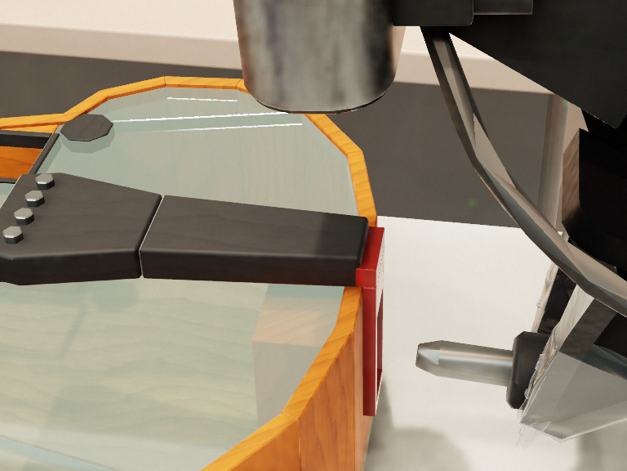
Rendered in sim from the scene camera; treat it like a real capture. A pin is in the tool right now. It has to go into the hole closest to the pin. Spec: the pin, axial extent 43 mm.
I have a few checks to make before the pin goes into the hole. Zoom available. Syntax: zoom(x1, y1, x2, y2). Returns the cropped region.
zoom(290, 200, 560, 470)
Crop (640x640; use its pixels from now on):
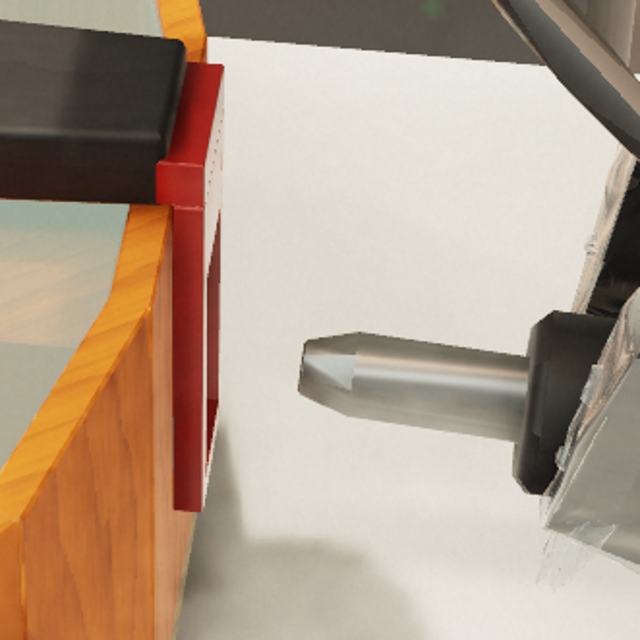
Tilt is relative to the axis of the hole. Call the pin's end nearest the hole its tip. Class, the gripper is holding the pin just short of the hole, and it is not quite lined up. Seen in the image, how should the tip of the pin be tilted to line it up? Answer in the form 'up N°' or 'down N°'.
down 4°
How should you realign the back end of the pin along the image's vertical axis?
Tilt it up
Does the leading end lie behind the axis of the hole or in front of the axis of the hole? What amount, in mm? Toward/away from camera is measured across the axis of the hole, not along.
Hard to tell from this view: somewhere between 11.0 mm in front and 1.0 mm behind. I'd look again from closer, or from another side.
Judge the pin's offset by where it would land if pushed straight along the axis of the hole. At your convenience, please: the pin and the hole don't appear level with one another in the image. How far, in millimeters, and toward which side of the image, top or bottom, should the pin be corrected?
Toward the top, 1.7 mm
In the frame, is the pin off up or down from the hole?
down
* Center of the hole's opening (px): [211, 341]
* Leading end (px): [300, 366]
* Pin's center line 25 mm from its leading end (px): [565, 406]
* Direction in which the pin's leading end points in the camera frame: [-0.98, -0.14, 0.11]
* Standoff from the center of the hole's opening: 9.1 mm
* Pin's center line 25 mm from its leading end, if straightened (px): [568, 390]
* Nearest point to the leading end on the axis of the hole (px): [305, 349]
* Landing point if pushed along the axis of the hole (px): [204, 358]
